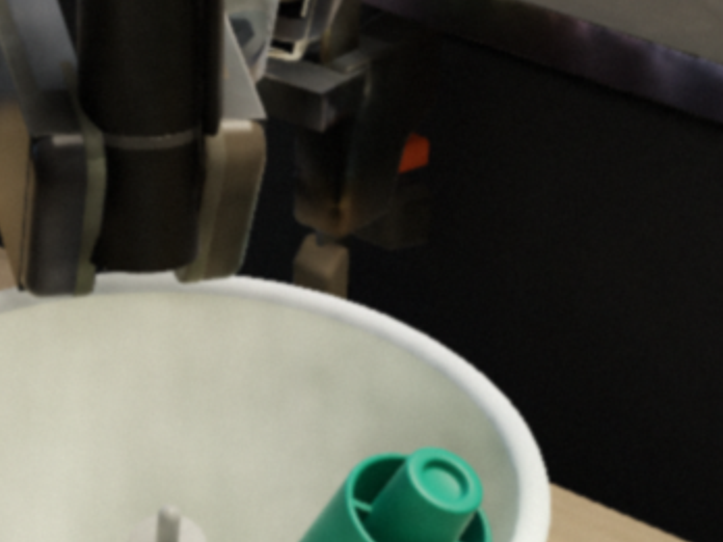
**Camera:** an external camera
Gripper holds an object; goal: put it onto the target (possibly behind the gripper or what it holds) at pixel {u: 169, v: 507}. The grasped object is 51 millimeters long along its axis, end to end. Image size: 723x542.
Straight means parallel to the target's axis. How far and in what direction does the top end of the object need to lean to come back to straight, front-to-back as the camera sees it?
5° toward the camera

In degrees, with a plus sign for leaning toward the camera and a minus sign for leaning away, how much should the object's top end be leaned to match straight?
+5°

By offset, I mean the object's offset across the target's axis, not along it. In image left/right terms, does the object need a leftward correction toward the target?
No
